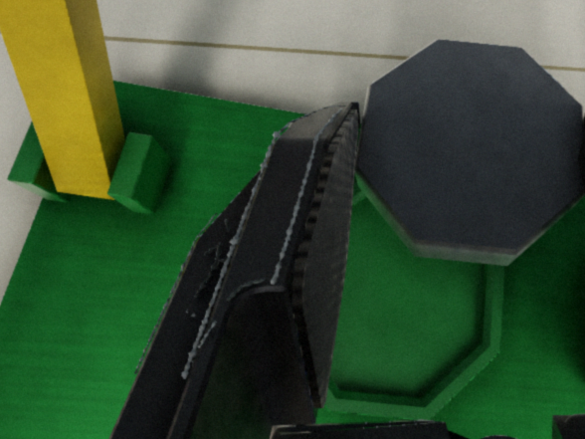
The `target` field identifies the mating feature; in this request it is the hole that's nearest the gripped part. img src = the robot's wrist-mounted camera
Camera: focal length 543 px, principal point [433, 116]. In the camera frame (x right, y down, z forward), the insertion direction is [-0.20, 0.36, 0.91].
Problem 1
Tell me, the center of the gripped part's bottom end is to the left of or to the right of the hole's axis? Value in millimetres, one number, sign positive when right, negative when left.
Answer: +11.1
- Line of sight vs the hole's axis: 9°
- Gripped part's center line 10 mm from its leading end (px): [472, 139]

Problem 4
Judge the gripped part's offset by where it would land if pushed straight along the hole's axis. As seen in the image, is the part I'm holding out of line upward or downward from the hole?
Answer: upward

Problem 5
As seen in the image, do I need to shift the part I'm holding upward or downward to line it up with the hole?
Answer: downward
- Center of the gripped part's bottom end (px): [467, 157]
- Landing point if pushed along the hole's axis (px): [439, 189]

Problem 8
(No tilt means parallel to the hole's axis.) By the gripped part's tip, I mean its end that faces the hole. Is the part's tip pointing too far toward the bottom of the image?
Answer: Yes

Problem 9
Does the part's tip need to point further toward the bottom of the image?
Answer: No
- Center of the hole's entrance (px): [395, 289]
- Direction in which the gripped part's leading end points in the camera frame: [-0.04, 0.44, 0.90]
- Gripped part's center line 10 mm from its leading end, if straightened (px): [481, 143]

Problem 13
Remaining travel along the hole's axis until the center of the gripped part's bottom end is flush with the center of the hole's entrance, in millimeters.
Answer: Hard to tell from nearly end-on: probably 24 to 39 mm. A side view would settle it.

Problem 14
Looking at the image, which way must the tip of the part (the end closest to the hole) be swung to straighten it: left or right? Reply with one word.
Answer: left
